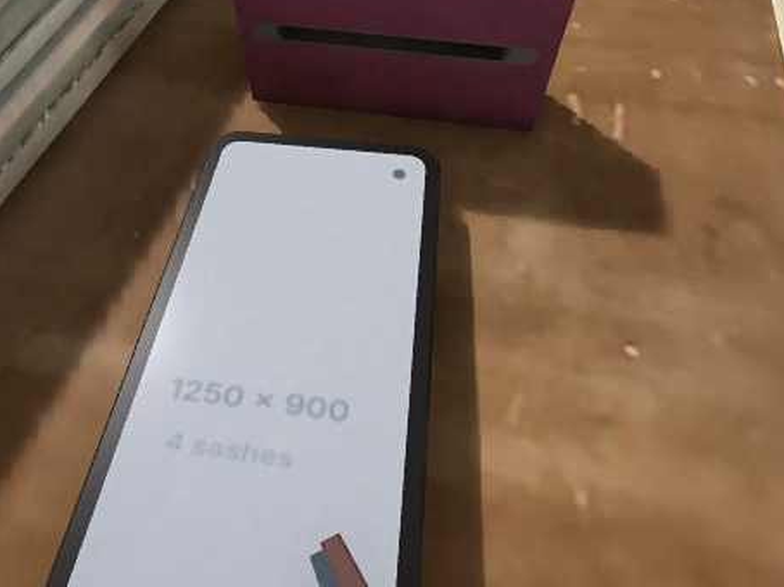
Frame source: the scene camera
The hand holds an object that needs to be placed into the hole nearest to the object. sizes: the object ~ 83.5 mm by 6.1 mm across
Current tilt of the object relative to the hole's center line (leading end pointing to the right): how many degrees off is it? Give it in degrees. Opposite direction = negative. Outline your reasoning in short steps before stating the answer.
Leading end at x=327, y=141
50 mm back along its center line: x=303, y=253
If it were straight, that would be at x=298, y=260
The difference has a component of 4.0 px to the right
At about 3.12 px/mm, that's 4.0 / 3.12 = 1.3 mm
Its tail end leans asin(1.3 / 50) = 1° that way, so its leading end points to the left
Final answer: -1

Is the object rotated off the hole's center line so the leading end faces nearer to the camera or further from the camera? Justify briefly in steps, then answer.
If it were straight, the object would be seen about 52° from end-on
It's seen about 46° from end-on
Its tail end leans 52 - 46 = 6° nearer to the camera, so its leading end points further from the camera
Final answer: further

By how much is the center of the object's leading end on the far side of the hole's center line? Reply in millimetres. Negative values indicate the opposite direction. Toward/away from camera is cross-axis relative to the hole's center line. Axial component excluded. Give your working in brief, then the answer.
Leading end at x=327, y=141, hole at x=390, y=43
Gap along the axis ≈ 30.2 mm
Pushed straight in, it lands at x=341, y=82
Its miss has a component of 48.9 px further from the camera
Scale that way ≈ 1.9 px/mm
Offset = 48.9 / 1.9 = 25.7 mm
Final answer: 25.7

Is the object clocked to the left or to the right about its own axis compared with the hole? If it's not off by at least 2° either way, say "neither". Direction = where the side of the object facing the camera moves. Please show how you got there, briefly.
Across its leading end, its midline runs from x=234, y=133 to x=423, y=149
Matched to the hole, that would run from x=234, y=133 to x=423, y=150
So it's rolled about 0°
Final answer: neither

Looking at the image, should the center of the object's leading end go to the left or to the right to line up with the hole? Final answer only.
right

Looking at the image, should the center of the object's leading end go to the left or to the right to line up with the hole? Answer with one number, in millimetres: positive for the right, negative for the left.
14.6
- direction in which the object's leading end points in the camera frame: [0.15, -0.74, 0.65]
